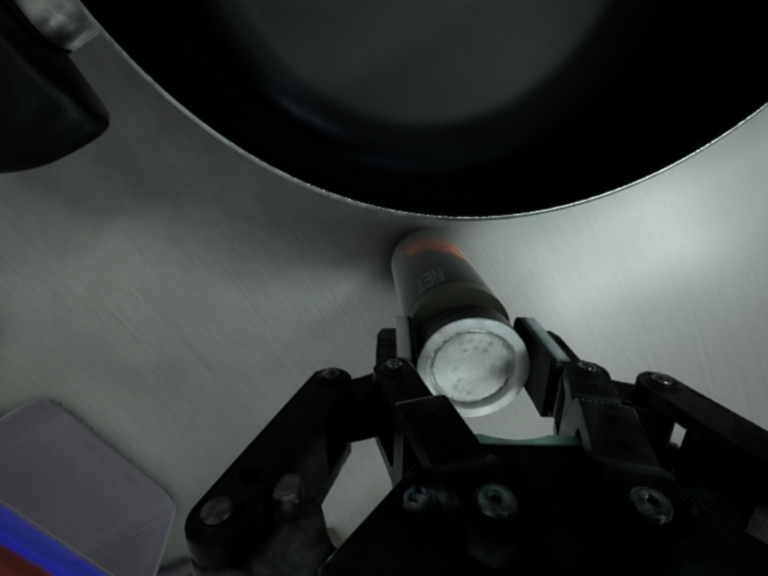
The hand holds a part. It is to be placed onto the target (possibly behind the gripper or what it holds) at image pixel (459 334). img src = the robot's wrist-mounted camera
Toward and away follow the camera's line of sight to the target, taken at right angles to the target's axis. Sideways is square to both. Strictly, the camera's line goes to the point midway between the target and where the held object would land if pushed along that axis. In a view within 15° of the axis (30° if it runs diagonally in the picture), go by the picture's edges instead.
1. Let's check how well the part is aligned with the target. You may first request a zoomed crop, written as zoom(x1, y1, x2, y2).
zoom(350, 250, 560, 460)
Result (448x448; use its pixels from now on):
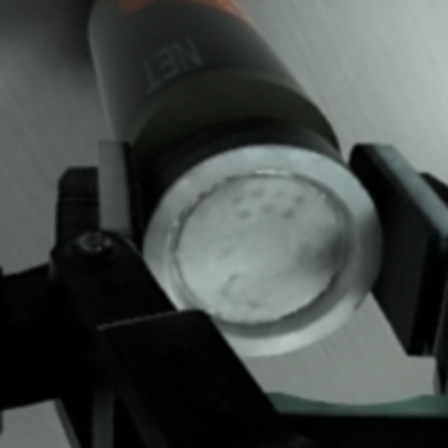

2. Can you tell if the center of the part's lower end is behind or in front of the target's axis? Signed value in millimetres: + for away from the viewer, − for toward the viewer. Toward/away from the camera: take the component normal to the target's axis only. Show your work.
Leading end at (245, 219), target at (232, 180)
Gap along the axis ≈ 5.1 mm
Pushed straight on, it lands at (239, 204)
Its miss has a component of 24.9 px away from the viewer
Scale that way ≈ 4.66 px/mm
Offset = 24.9 / 4.66 = 5.3 mm
=> 5.3

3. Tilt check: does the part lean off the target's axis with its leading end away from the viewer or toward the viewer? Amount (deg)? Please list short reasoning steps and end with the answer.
Leading end at (245, 219)
10 mm back along its center line: (257, 248)
If it were straight, that would be at (259, 250)
The difference has a component of 2.0 px toward the viewer
At about 4.92 px/mm, that's 2.0 / 4.92 = 0.4 mm
Its back end leans asin(0.4 / 10) = 2° that way, so its leading end points away from the viewer
=> Away, 2 degrees

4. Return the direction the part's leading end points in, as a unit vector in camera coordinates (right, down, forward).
[-0.01, -0.35, 0.94]

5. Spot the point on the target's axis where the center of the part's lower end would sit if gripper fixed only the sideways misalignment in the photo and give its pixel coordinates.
(239, 194)

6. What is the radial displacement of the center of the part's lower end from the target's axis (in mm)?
5.4 mm
